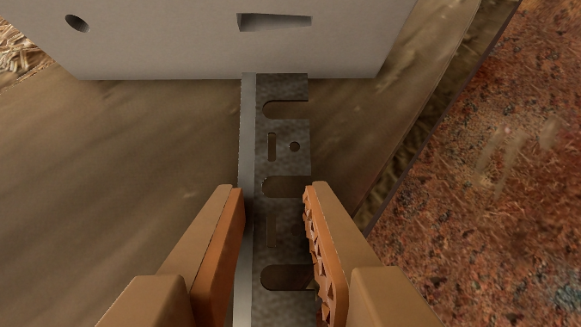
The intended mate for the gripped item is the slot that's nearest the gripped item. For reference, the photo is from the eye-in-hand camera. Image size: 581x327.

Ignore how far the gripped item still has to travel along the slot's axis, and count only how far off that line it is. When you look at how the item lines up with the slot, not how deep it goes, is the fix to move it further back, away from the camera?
No
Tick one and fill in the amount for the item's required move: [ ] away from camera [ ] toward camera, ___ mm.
Toward camera, 4.5 mm
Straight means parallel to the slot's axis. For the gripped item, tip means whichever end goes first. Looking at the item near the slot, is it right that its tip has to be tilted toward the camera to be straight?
No
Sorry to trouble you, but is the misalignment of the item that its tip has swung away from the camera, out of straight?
No
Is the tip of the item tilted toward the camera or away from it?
toward
